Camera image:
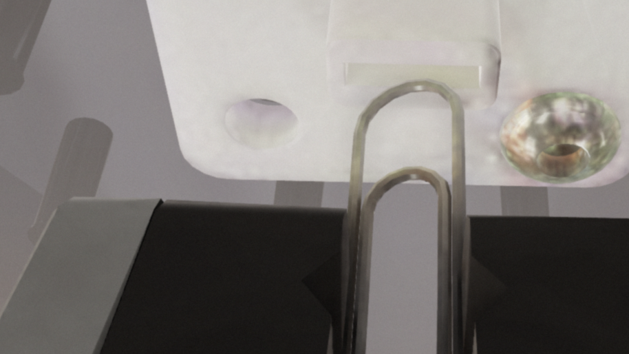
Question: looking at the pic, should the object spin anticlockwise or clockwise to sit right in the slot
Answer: clockwise
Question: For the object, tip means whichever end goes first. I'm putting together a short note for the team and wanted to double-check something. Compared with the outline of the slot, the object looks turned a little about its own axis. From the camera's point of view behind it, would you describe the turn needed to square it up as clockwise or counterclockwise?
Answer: Clockwise
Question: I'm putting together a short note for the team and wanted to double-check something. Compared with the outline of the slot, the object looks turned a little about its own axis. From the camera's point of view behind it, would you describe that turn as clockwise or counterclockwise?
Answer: Counterclockwise
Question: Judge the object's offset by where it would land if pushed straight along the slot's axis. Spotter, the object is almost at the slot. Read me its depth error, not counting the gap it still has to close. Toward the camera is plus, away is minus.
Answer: +2.5 mm
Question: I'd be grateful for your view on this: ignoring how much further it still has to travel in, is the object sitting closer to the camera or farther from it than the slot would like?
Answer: closer
